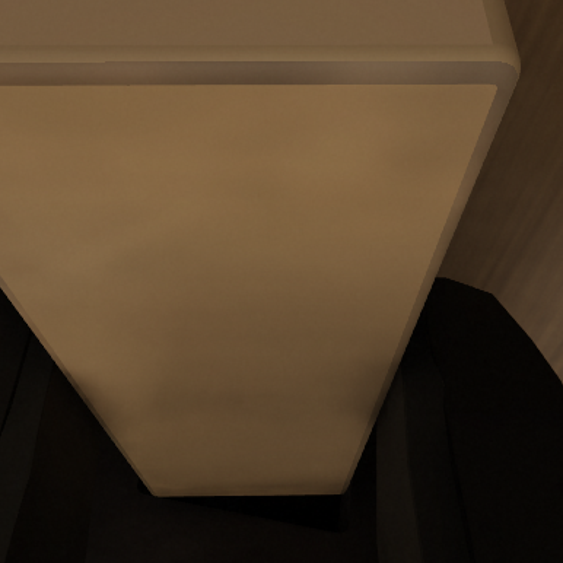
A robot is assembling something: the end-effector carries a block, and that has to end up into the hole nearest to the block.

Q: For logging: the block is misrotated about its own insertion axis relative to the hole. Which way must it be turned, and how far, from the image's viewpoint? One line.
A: clockwise 11 degrees
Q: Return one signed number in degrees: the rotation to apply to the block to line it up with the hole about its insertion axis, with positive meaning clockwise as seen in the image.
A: 11
